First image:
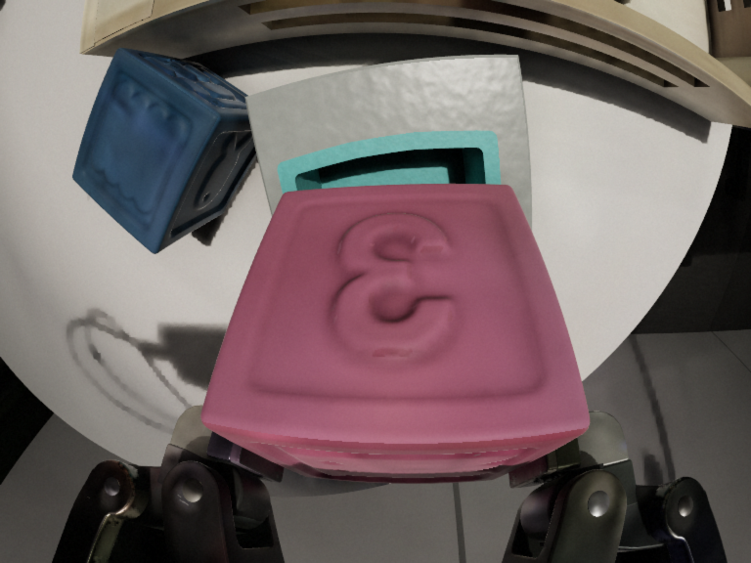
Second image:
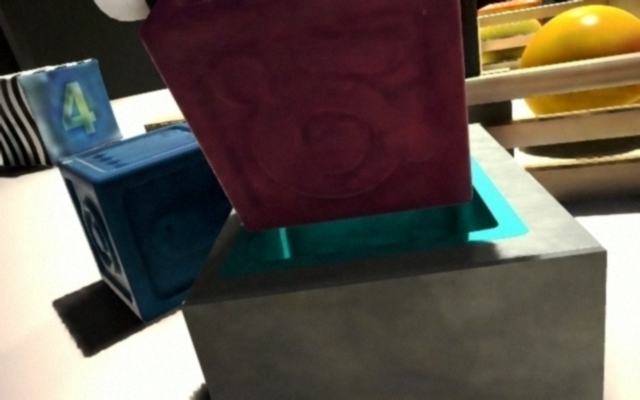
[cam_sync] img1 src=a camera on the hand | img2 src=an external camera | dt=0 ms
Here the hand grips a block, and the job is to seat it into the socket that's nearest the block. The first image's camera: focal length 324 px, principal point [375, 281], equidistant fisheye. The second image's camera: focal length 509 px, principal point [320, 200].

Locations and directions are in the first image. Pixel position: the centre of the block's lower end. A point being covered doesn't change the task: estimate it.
[400, 264]

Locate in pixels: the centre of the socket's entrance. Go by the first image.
[400, 246]

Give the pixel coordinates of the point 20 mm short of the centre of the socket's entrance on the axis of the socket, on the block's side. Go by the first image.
[401, 273]

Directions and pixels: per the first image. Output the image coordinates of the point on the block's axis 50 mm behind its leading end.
[396, 455]

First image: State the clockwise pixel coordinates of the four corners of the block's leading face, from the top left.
[281, 189], [512, 181], [479, 317], [326, 318]

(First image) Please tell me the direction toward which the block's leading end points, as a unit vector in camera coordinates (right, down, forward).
[0.06, -0.76, 0.65]

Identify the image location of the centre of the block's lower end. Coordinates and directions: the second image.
[355, 146]

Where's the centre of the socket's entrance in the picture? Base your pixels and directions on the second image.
[364, 197]

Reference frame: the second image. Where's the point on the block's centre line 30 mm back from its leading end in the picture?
[327, 45]

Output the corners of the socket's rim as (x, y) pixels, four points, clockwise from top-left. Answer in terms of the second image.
[276, 177], [449, 149], [501, 228], [243, 264]

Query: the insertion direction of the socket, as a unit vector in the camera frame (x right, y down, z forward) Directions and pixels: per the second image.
[0.18, 0.91, 0.36]

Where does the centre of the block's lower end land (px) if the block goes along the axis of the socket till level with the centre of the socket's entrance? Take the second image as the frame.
[363, 197]

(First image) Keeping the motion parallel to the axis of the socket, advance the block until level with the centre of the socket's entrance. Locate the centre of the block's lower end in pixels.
[399, 246]

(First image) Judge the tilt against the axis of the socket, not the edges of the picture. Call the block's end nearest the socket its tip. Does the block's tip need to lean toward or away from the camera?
It needs to lean away from the camera.

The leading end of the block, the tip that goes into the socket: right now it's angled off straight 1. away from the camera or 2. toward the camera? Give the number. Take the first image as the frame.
2

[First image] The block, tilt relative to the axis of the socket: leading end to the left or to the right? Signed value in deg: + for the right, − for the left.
2

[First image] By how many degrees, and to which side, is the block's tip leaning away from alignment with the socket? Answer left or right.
2 degrees, right

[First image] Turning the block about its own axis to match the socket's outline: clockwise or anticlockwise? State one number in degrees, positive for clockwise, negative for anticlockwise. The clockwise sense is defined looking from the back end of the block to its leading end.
-6

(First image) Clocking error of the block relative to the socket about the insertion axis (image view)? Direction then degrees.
CW 6 deg

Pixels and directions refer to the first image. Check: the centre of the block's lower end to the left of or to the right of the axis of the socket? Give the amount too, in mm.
Left, 0.2 mm

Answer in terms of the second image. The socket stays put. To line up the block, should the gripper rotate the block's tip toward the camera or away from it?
Rotate the tip 23° toward the camera.
